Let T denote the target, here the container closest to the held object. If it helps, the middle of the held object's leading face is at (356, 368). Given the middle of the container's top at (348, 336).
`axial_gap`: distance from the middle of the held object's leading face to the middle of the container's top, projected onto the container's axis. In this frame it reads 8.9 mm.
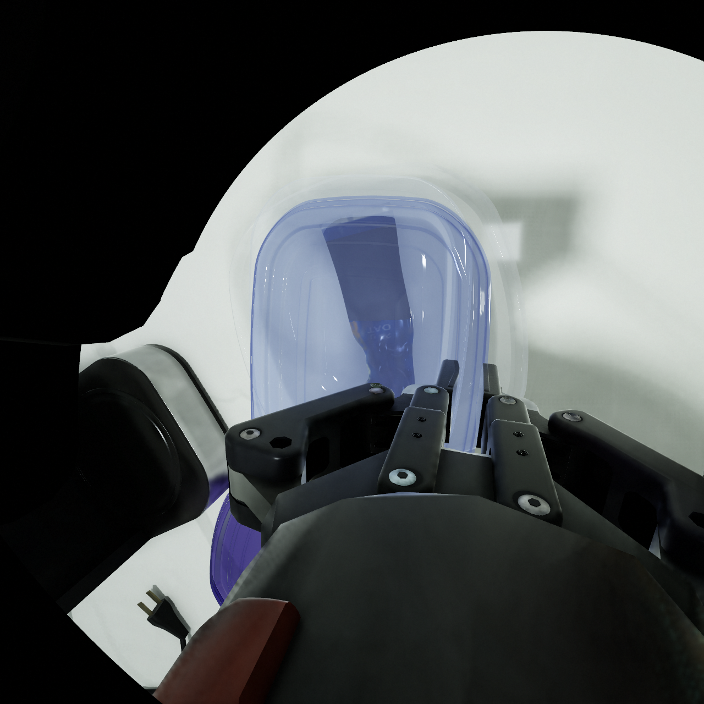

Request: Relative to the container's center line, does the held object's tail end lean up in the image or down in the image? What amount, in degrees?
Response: up, 4°
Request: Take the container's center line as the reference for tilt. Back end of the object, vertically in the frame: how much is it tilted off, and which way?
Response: 4°, up
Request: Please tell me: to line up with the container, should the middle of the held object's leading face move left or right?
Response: left
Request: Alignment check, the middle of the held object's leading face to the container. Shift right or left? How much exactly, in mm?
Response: left, 7.0 mm
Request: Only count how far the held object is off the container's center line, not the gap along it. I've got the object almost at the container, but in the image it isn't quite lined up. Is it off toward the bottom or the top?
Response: bottom
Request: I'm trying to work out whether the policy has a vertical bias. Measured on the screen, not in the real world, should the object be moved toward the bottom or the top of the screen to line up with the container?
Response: Top
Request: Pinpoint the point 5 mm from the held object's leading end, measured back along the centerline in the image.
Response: (352, 371)
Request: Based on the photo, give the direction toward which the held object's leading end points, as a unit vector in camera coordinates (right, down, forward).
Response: [0.34, -0.17, 0.92]
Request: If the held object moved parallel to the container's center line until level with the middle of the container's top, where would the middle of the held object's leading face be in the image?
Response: (360, 363)
